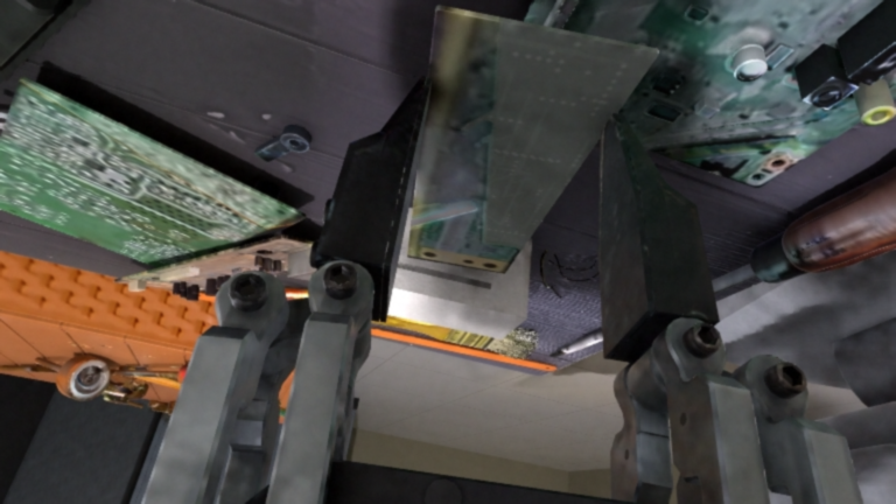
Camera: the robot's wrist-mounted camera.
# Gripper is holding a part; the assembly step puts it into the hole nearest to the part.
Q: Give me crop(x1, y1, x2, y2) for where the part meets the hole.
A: crop(340, 0, 720, 380)
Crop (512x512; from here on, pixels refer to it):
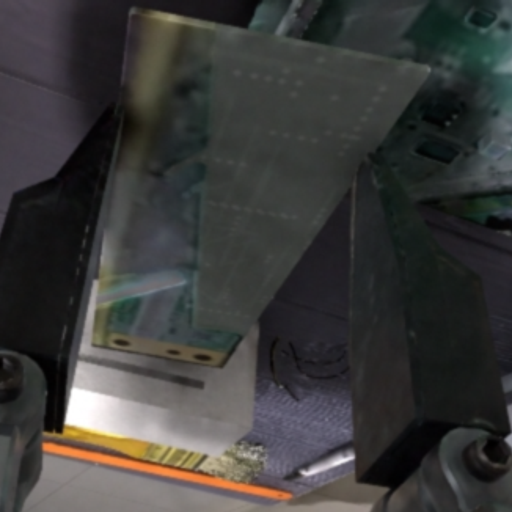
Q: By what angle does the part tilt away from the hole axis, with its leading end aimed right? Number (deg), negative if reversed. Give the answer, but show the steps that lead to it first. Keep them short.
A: Leading end at (157, 356)
50 mm back along its center line: (179, 300)
If it were straight, that would be at (205, 284)
The difference has a component of 25.8 px left
At about 3.46 px/mm, that's 25.8 / 3.46 = 7.5 mm
Its tail end leans asin(7.5 / 50) = 9° that way, so its leading end points right
Answer: +9
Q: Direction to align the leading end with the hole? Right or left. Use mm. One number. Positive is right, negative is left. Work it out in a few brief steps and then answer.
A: Leading end at (157, 356), hole at (141, 370)
Gap along the axis ≈ 14.4 mm
Pushed straight in, it lands at (146, 372)
Its miss has a component of 5.3 px right
Scale that way ≈ 2.73 px/mm
Offset = 5.3 / 2.73 = 1.9 mm
Answer: -1.9
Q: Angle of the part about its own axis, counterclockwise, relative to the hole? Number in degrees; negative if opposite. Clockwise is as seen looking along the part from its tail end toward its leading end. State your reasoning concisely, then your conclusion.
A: Across its leading end, its midline runs from (90, 345) to (222, 367)
Matched to the hole, that would run from (91, 344) to (222, 368)
So it's rolled about 1° counterclockwise
Answer: +1
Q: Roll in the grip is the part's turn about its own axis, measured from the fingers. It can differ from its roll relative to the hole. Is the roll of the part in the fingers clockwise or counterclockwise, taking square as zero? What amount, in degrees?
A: counterclockwise, 1 deg
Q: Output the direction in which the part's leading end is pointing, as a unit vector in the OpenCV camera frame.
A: [-0.11, 0.33, 0.94]
